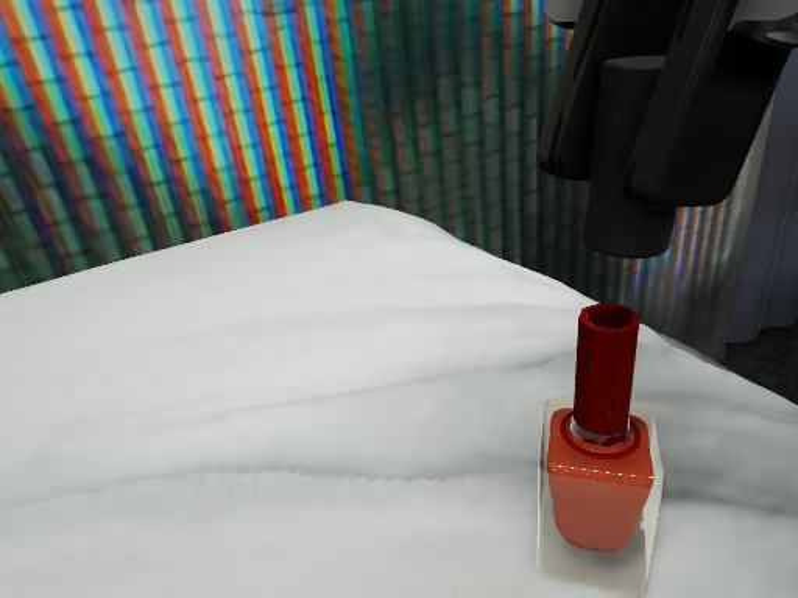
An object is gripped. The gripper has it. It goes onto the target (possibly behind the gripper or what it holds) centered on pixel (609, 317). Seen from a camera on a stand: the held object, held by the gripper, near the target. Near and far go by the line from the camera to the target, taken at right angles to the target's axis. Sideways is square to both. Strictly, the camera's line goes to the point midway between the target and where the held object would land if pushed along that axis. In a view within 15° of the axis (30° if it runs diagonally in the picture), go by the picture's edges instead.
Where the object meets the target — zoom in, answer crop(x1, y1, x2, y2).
crop(408, 50, 798, 440)
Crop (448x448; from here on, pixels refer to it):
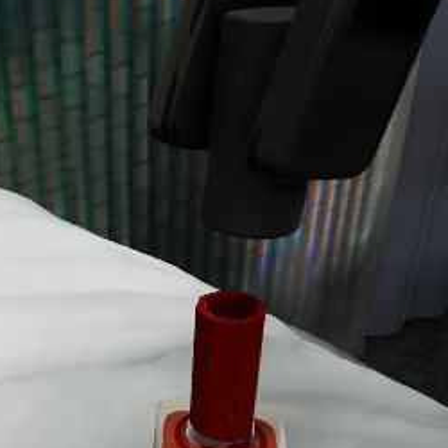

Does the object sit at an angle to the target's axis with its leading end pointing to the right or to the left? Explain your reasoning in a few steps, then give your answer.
Leading end at (248, 220)
30 mm back along its center line: (277, 43)
If it were straight, that would be at (264, 44)
The difference has a component of 12.8 px to the right
At about 7.0 px/mm, that's 12.8 / 7.0 = 1.8 mm
Its rear end leans asin(1.8 / 30) = 3° that way, so its leading end points to the left
So: left

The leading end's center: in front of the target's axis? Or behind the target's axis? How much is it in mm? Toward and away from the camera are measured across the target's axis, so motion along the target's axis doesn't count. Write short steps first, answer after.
Leading end at (248, 220), target at (230, 306)
Gap along the axis ≈ 15.2 mm
Pushed straight on, it lands at (241, 293)
Its miss has a component of 13.2 px away from the viewer
Scale that way ≈ 2.56 px/mm
Offset = 13.2 / 2.56 = 5.2 mm
So: behind, 5.2 mm

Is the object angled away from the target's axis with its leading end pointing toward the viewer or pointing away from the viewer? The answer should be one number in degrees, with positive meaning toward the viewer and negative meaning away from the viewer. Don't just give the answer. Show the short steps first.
Leading end at (248, 220)
30 mm back along its center line: (277, 43)
If it were straight, that would be at (264, 44)
The difference has a component of 0.3 px toward the viewer
At about 0.92 px/mm, that's 0.3 / 0.92 = 0.3 mm
Its rear end leans asin(0.3 / 30) = 1° that way, so its leading end points away from the viewer
So: -1
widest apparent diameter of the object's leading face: 101 px
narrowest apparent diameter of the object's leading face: 36 px
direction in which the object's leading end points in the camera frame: [0.06, 0.87, 0.49]
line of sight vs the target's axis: 60°
